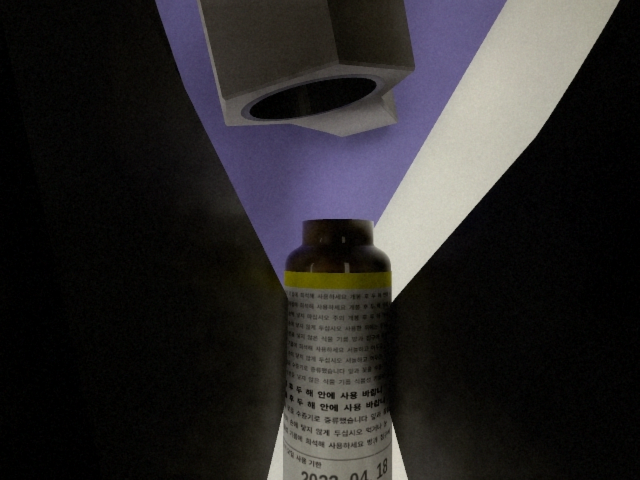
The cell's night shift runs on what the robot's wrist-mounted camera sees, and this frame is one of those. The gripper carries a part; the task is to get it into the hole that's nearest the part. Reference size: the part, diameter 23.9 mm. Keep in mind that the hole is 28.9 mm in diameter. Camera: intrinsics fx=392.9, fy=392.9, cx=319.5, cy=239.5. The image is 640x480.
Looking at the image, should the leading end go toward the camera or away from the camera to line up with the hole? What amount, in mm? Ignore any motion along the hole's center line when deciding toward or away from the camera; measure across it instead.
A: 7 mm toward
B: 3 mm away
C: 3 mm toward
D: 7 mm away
B

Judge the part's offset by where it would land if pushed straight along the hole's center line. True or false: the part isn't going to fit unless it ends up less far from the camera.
False

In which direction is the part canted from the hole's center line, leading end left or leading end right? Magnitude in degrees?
right, 12°

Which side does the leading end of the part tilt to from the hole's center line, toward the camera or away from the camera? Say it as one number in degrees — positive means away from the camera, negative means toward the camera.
9

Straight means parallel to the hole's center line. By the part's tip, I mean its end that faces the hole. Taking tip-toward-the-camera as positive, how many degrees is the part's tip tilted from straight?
-9 degrees

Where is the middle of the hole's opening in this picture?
x=313, y=100

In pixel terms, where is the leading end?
x=337, y=221

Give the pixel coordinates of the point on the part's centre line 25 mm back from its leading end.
x=337, y=333

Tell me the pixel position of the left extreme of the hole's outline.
x=250, y=114

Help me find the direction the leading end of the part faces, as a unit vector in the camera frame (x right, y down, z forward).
[0.00, -1.00, 0.03]

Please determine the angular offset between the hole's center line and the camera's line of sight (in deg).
77°

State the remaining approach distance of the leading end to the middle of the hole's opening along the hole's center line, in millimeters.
28 mm

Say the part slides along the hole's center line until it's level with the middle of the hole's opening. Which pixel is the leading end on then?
x=312, y=97

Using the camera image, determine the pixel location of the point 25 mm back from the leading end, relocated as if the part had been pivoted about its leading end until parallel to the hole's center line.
x=359, y=327
